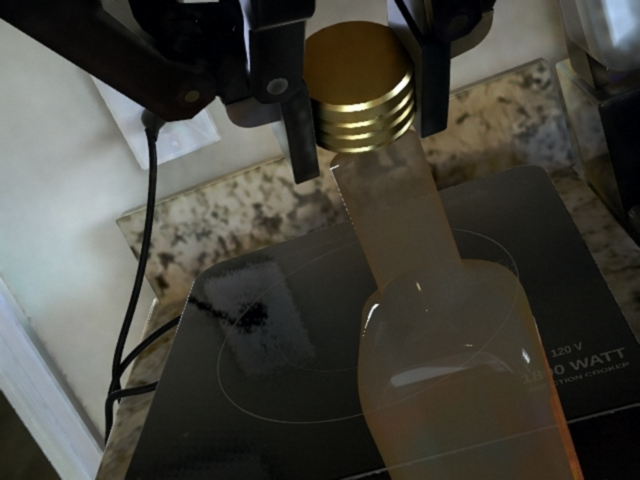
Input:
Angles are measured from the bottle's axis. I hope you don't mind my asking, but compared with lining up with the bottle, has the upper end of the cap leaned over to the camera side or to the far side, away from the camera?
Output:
Camera side
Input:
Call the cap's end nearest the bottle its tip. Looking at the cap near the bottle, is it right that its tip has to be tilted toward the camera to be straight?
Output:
Yes
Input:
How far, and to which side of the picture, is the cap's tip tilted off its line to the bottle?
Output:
8.8° to the left
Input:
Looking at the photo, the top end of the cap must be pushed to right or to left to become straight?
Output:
left
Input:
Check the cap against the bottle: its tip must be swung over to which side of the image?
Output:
Right
